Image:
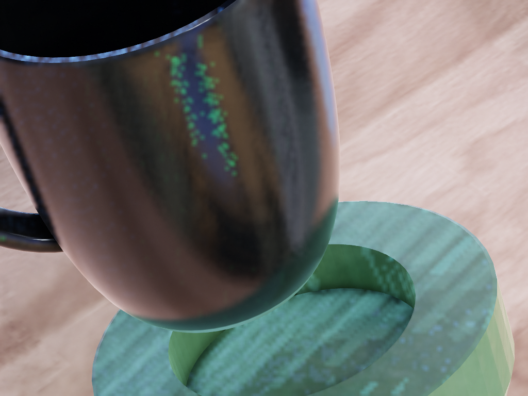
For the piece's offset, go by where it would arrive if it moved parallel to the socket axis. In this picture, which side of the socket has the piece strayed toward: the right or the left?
It has strayed toward the left.

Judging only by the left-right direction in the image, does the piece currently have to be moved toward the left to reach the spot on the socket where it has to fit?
No

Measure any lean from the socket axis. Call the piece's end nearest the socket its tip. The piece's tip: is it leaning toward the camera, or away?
away

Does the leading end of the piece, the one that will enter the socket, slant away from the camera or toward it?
away

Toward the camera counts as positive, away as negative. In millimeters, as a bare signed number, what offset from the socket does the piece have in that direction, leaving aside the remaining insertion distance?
17

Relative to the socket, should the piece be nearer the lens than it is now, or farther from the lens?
Farther

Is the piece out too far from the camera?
No
